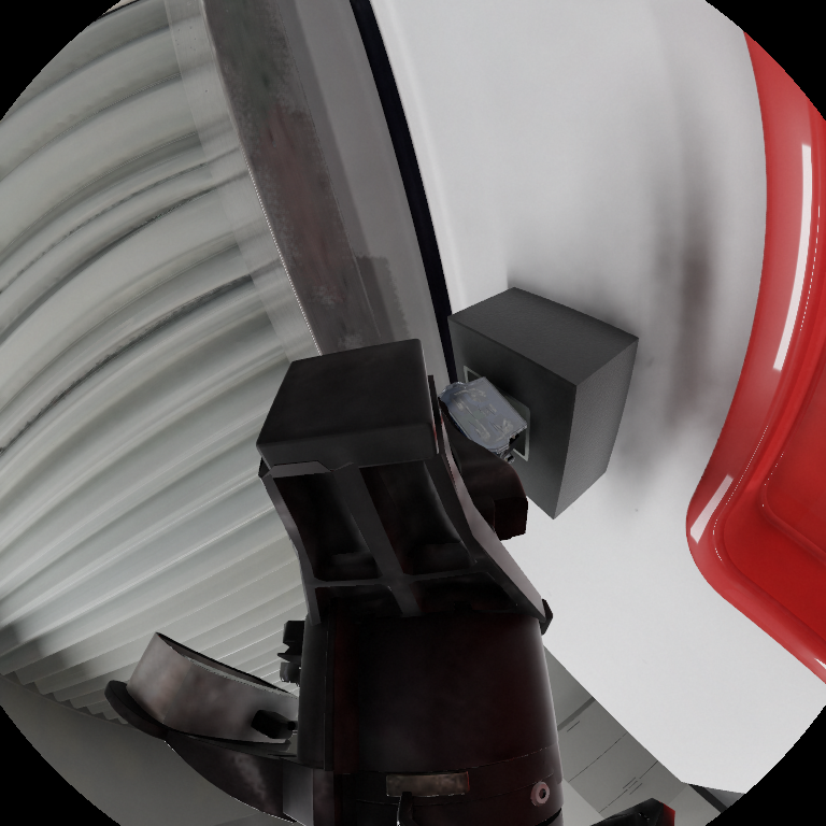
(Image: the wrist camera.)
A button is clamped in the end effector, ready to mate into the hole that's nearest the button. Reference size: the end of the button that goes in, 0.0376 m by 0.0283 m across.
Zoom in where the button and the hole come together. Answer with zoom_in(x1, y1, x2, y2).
zoom_in(430, 310, 620, 500)
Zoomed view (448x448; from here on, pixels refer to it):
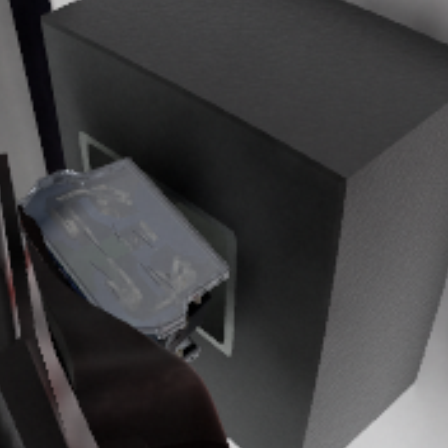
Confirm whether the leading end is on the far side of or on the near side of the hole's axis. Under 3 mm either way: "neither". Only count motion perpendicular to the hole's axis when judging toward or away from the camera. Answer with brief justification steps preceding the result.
Leading end at (166, 258), hole at (155, 242)
Gap along the axis ≈ 3.9 mm
Pushed straight in, it lands at (181, 248)
Its miss has a component of 18.5 px to the near side
Scale that way ≈ 2.43 px/mm
Offset = 18.5 / 2.43 = 7.6 mm
=> near side
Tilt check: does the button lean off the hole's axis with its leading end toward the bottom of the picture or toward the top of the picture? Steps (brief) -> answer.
Leading end at (166, 258)
10 mm back along its center line: (122, 280)
If it were straight, that would be at (125, 285)
The difference has a component of 5.6 px toward the top of the picture
At about 5.47 px/mm, that's 5.6 / 5.47 = 1.0 mm
Its tail end leans asin(1.0 / 10) = 6° that way, so its leading end points toward the bottom of the picture
=> down
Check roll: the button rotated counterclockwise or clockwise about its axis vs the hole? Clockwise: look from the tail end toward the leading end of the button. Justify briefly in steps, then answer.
Across its leading end, its midline runs from (120, 205) to (215, 316)
Matched to the hole, that would run from (119, 218) to (217, 304)
So it's rolled about 13° clockwise
=> clockwise
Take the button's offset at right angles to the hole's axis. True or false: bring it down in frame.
False
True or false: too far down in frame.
True
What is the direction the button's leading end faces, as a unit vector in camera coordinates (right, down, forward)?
[0.88, -0.39, 0.26]
